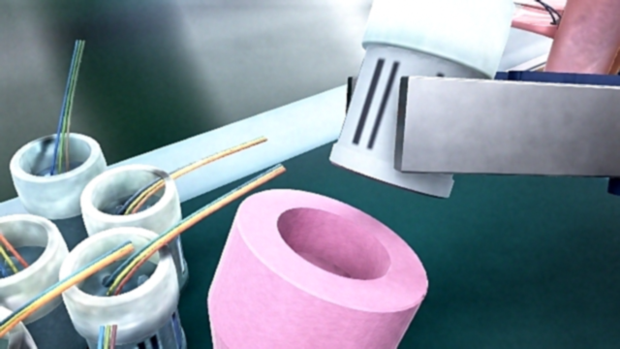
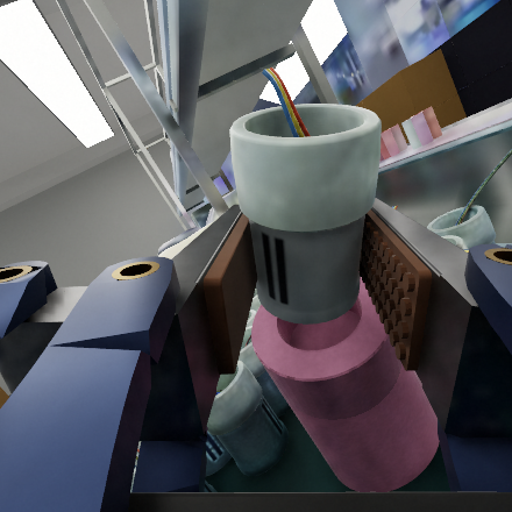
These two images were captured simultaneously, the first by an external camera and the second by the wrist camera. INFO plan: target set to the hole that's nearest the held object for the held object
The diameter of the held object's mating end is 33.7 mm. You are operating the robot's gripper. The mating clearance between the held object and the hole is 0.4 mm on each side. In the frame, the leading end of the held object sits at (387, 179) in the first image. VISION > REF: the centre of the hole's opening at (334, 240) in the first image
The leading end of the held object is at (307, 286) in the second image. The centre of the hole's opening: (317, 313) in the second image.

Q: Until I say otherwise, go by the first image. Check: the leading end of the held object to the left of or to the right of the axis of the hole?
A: Right
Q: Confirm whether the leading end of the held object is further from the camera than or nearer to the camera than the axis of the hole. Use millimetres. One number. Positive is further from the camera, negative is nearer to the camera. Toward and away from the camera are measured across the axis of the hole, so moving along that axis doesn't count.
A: +4.5
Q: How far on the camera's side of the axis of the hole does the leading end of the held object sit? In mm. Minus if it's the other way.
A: -4.5
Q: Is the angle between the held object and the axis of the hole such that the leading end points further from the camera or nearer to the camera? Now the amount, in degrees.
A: Nearer, 14.0°
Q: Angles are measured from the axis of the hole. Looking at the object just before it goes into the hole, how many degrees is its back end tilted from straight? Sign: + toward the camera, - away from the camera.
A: -14.0°
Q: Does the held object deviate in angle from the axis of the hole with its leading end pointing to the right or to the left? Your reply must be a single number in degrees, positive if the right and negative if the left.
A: +6.6
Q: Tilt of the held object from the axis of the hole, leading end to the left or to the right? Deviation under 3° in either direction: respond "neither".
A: Right
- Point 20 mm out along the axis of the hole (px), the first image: (361, 179)
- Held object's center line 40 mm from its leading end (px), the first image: (433, 36)
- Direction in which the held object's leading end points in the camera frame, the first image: [-0.29, 0.95, 0.11]
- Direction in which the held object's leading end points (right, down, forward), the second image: [0.06, 0.79, 0.61]
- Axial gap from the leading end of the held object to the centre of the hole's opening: 21.7 mm
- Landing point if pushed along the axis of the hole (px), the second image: (323, 327)
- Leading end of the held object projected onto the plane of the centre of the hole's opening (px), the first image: (357, 243)
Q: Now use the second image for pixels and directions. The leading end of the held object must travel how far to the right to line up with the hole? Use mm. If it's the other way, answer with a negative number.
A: 0.0
